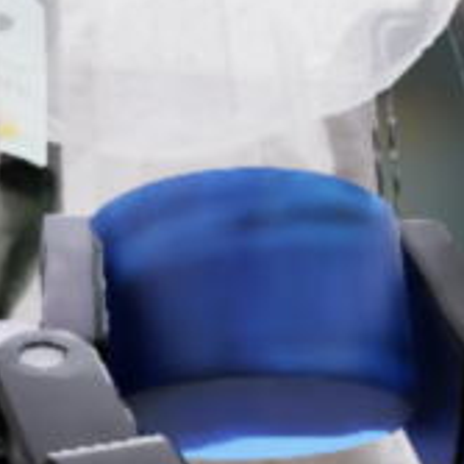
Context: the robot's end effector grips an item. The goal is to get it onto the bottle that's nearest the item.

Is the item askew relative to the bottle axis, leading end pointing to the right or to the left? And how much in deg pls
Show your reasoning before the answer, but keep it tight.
Leading end at (236, 231)
20 mm back along its center line: (245, 375)
If it were straight, that would be at (254, 364)
The difference has a component of 10.0 px to the left
At about 7.95 px/mm, that's 10.0 / 7.95 = 1.3 mm
Its rear end leans asin(1.3 / 20) = 4° that way, so its leading end points to the right
So: right, 4 degrees
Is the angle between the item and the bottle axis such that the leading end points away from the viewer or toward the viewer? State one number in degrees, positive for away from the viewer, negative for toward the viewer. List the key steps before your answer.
If it were straight, the item would be seen about 57° from end-on
It's seen about 67° from end-on
Its rear end leans 67 - 57 = 10° away from the viewer, so its leading end points toward the viewer
So: -10
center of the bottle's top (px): (191, 191)
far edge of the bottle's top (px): (201, 260)
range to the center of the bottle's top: 17.5 cm
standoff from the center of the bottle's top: 7.2 mm
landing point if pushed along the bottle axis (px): (231, 187)
